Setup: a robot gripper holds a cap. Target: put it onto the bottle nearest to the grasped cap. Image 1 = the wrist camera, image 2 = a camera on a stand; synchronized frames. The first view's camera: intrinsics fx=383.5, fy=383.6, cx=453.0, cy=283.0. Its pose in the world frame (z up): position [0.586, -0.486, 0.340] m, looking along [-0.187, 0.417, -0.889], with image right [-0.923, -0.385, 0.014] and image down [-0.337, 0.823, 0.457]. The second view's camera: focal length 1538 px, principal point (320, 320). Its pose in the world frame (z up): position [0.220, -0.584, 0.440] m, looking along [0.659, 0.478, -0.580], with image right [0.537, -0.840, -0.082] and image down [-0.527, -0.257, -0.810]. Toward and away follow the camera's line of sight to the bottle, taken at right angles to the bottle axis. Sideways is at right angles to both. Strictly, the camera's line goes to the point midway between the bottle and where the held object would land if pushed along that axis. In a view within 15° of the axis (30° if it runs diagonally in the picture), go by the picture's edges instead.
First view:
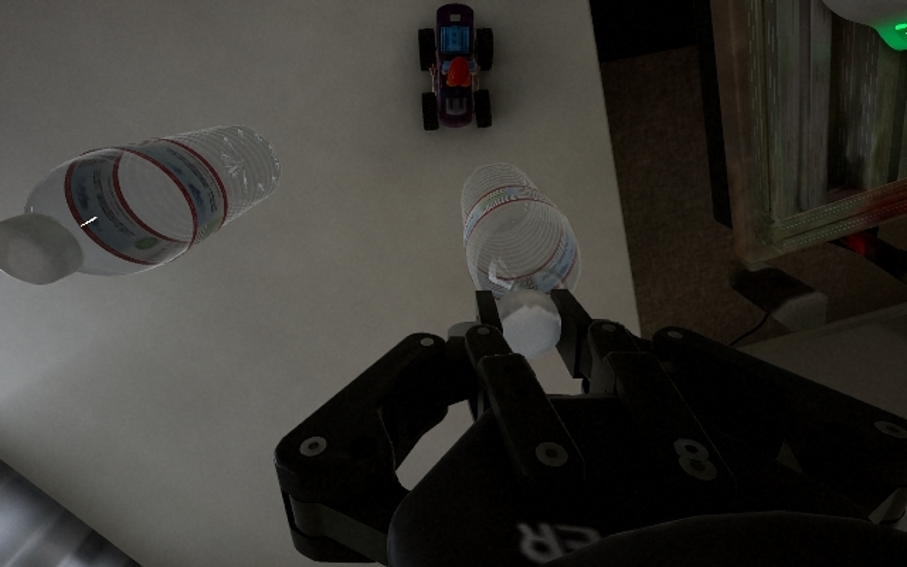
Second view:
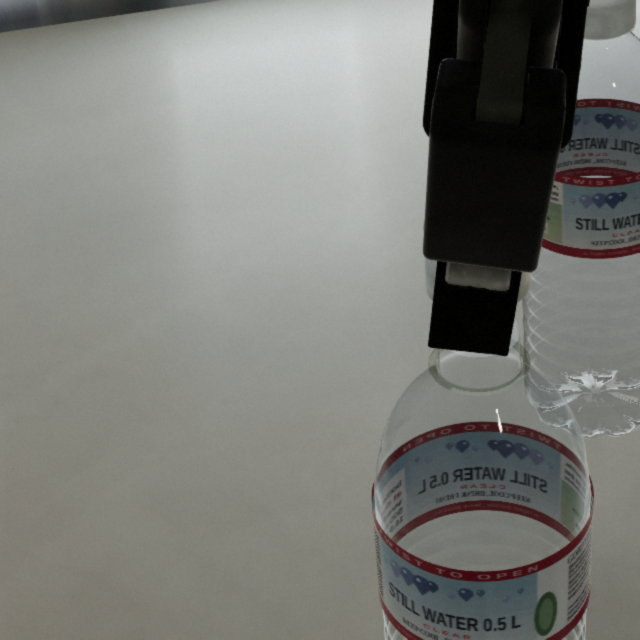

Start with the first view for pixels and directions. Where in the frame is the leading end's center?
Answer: (523, 317)

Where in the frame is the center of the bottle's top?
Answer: (543, 306)

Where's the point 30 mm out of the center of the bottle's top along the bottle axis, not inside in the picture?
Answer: (561, 347)

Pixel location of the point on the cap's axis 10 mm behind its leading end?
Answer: (527, 331)

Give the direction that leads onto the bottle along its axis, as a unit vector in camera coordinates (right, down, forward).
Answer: [-0.01, -0.46, 0.89]

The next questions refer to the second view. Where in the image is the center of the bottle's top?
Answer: (478, 332)

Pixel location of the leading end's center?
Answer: (477, 285)

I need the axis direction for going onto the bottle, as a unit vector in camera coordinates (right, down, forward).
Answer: [0.08, 0.81, 0.58]

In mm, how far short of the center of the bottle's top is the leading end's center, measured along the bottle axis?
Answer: 8.3 mm

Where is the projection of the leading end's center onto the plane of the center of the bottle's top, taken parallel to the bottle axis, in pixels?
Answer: (478, 309)

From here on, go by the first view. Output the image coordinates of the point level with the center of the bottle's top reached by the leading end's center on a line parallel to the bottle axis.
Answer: (519, 307)

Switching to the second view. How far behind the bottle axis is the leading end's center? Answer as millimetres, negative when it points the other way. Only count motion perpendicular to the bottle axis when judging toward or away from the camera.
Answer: 10.3

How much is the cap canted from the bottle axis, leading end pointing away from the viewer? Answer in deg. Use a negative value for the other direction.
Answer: 1
